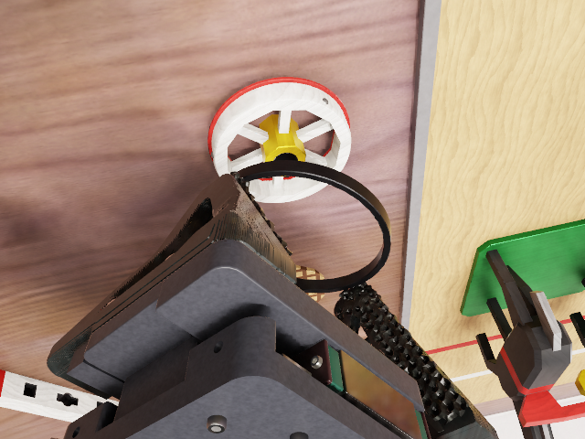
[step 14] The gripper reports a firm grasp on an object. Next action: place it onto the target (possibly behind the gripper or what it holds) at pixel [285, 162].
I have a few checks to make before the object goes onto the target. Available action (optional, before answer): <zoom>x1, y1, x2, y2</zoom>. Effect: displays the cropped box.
<zoom>150, 40, 440, 330</zoom>
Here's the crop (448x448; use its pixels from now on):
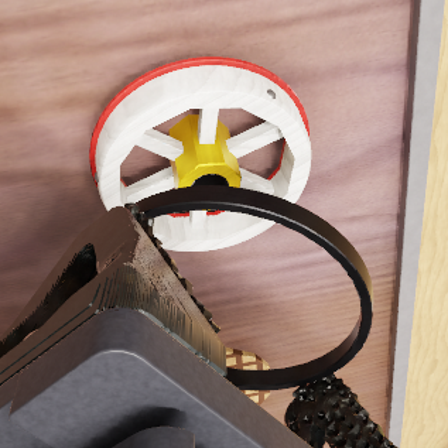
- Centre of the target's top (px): (209, 188)
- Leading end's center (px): (231, 291)
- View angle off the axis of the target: 44°
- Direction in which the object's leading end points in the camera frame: [0.17, -0.73, 0.66]

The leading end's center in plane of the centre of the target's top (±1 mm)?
No
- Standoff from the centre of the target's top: 44.8 mm
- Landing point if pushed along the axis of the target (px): (204, 175)

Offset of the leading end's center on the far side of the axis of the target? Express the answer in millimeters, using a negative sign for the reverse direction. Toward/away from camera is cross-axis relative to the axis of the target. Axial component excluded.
-5.5

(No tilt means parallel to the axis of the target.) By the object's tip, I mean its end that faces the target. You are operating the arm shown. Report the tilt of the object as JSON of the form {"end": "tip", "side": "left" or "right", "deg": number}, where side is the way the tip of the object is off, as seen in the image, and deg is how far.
{"end": "tip", "side": "right", "deg": 19}

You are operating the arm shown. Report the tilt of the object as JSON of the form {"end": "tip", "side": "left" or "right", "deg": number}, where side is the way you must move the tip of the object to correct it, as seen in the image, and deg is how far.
{"end": "tip", "side": "left", "deg": 19}

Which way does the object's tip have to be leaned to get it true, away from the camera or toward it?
Toward

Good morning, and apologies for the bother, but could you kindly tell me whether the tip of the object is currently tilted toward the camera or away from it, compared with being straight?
Away

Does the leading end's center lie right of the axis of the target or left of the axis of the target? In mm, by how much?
Left, 0.6 mm
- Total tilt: 20°
